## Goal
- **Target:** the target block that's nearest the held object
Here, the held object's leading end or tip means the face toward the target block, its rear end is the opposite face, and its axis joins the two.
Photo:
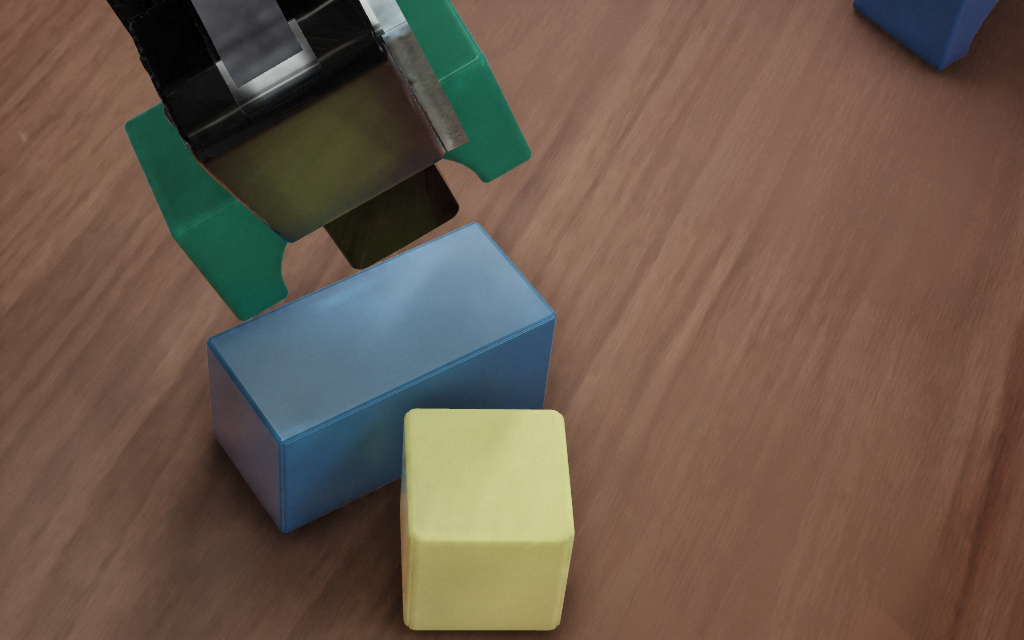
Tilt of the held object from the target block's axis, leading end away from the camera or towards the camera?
Away

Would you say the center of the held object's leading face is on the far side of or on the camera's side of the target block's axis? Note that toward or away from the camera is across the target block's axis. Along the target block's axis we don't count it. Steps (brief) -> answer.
Leading end at (359, 187), target block at (383, 326)
Gap along the axis ≈ 23.6 mm
Pushed straight on, it lands at (357, 273)
Its miss has a component of 51.9 px away from the camera
Scale that way ≈ 4.05 px/mm
Offset = 51.9 / 4.05 = 12.8 mm
=> Far side

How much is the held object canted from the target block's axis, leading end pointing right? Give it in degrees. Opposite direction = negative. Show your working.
Leading end at (359, 187)
10 mm back along its center line: (340, 156)
If it were straight, that would be at (360, 148)
The difference has a component of 20.1 px left
At about 5.68 px/mm, that's 20.1 / 5.68 = 3.5 mm
Its rear end leans asin(3.5 / 10) = 20° that way, so its leading end points right
=> +20

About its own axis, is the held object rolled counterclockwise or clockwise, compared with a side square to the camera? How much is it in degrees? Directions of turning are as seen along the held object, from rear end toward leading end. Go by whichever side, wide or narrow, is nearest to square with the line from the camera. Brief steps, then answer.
Across its leading end, its midline runs from (215, 269) to (503, 105)
Square to the camera, that would run from (219, 275) to (499, 99)
So it's rolled about 3° clockwise
=> Clockwise, 3°

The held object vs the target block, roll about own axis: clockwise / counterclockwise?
Clockwise

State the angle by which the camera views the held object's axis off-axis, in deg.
40°

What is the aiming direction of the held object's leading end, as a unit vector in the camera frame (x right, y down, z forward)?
[0.28, 0.49, 0.83]

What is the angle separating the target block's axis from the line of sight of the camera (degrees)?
40°
